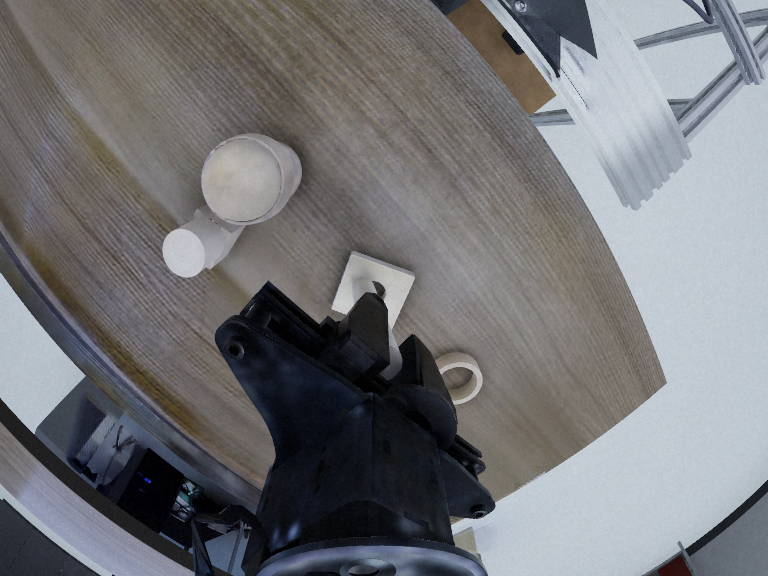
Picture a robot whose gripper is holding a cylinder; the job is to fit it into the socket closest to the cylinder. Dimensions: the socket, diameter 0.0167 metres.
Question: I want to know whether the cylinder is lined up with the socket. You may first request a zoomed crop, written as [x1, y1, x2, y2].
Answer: [320, 240, 420, 340]
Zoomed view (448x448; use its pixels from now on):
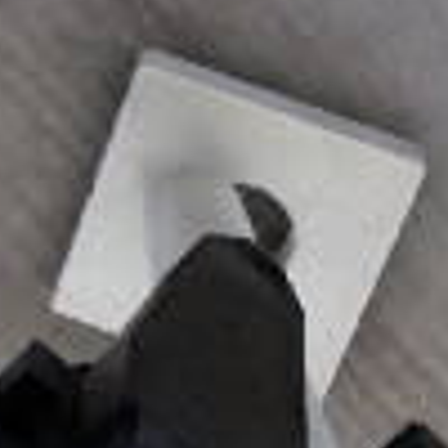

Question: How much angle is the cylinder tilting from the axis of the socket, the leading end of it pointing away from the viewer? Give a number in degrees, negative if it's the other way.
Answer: 9

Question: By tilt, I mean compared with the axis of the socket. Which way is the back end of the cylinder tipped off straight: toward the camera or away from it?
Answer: The back end is tipped toward the camera.

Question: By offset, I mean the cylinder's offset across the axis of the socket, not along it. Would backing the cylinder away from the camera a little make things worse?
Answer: No

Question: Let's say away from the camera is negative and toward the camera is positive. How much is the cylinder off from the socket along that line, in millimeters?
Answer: +5 mm

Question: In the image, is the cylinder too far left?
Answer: Yes
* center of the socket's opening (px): (236, 238)
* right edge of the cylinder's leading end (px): (242, 217)
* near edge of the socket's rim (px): (241, 185)
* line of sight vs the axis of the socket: 23°
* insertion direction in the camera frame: [-0.01, -0.37, 0.93]
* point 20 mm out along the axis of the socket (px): (234, 293)
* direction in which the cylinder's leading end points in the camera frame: [-0.13, -0.23, 0.96]
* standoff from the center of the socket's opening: 3 mm
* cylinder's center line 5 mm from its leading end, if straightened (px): (191, 227)
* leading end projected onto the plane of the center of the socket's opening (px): (193, 206)
